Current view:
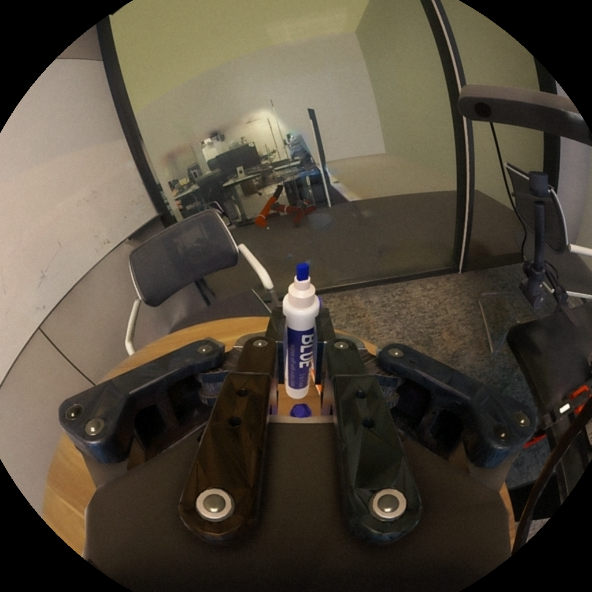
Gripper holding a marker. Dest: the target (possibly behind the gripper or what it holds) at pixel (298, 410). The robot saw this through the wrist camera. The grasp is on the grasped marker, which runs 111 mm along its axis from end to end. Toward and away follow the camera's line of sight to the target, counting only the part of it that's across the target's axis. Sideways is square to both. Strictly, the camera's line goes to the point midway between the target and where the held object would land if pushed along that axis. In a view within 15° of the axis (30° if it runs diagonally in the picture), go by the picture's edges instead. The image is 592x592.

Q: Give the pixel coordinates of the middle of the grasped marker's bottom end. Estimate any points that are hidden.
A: (297, 389)
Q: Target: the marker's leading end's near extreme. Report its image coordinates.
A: (302, 398)
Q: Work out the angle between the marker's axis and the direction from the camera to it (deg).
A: 26.1°
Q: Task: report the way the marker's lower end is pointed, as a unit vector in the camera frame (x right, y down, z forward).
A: [-0.02, 0.75, 0.66]
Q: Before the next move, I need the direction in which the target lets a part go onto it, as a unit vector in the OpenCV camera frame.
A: [0.25, 0.76, 0.60]
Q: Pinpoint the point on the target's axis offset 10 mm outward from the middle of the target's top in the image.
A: (295, 405)
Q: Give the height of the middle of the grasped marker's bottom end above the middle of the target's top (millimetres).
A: 29.9 mm
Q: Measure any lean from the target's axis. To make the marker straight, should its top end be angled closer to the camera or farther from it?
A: It should be angled farther from the camera.
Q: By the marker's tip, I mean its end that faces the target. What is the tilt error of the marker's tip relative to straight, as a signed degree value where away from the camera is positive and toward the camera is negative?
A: +9.7°
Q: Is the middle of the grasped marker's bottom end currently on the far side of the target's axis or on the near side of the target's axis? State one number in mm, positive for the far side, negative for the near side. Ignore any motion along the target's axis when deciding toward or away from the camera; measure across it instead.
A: 1.2
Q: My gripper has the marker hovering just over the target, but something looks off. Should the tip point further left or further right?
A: Further right.
